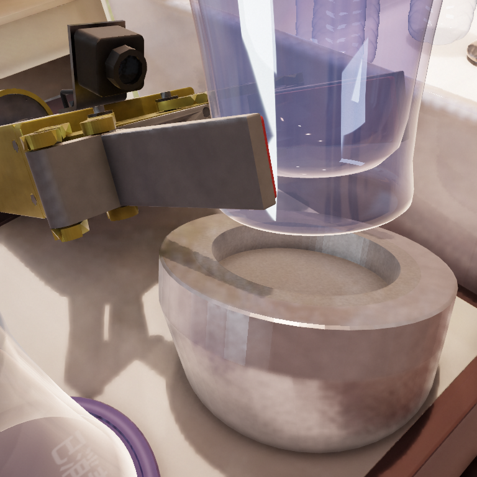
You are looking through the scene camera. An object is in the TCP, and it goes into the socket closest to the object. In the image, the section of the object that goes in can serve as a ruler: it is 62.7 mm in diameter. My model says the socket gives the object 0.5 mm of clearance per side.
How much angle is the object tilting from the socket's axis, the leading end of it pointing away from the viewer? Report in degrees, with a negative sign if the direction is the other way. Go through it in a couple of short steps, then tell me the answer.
If it were straight, the object would be seen about 75° from end-on
It's seen about 69° from end-on
Its rear end leans 75 - 69 = 6° toward the viewer, so its leading end points away from the viewer
Answer: 6
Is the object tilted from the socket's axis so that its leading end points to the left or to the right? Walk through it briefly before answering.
Leading end at [311, 198]
50 mm back along its center line: [312, 32]
If it were straight, that would be at [332, 32]
The difference has a component of 19.5 px to the left
At about 3.51 px/mm, that's 19.5 / 3.51 = 5.6 mm
Its rear end leans asin(5.6 / 50) = 6° that way, so its leading end points to the right
Answer: right
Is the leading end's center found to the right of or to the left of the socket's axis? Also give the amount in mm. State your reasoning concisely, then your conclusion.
Leading end at [311, 198], socket at [304, 252]
Gap along the axis ≈ 19.6 mm
Pushed straight in, it lands at [304, 253]
Its miss has a component of 0.1 px to the right
Scale that way ≈ 2.95 px/mm
Offset = 0.1 / 2.95 = 0.0 mm
Answer: 0.0 mm
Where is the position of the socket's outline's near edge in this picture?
[299, 293]
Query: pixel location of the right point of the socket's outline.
[399, 264]
